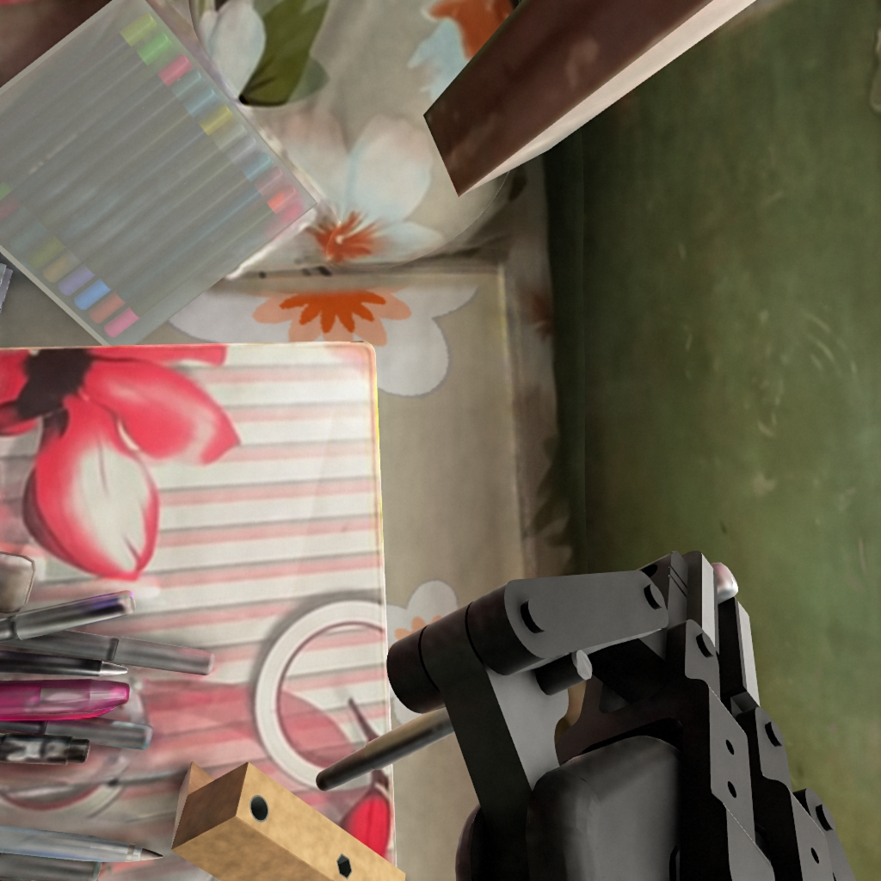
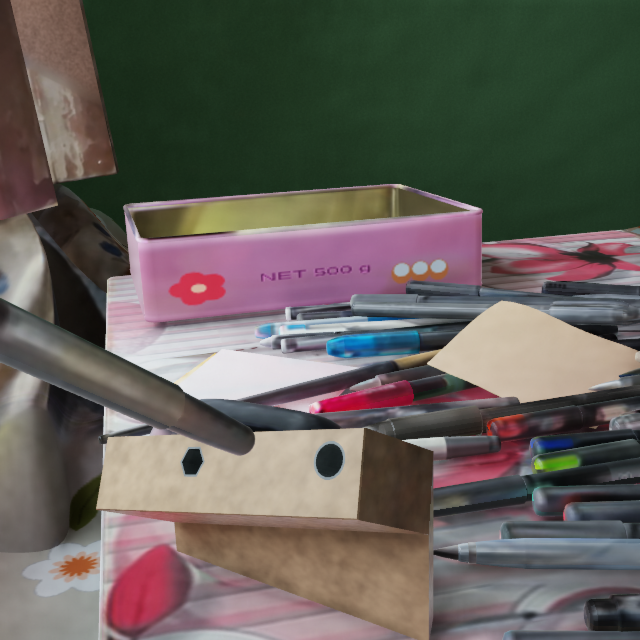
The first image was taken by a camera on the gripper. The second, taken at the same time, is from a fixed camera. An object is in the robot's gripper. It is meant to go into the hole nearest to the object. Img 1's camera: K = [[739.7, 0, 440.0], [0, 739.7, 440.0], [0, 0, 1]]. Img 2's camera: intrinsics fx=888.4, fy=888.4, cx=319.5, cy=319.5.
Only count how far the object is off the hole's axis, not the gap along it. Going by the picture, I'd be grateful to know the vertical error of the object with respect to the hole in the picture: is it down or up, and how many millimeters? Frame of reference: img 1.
Down, 2 mm
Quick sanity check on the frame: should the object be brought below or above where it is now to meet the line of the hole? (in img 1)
Above
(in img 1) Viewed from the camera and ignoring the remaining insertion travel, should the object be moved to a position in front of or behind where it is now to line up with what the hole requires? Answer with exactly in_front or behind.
in_front
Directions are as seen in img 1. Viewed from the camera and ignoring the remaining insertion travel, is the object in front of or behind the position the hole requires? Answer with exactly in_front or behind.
behind
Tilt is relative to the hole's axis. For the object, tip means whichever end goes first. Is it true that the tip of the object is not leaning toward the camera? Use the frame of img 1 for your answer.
Yes
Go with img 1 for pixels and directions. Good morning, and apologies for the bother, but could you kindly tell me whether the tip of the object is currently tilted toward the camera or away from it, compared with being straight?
Away
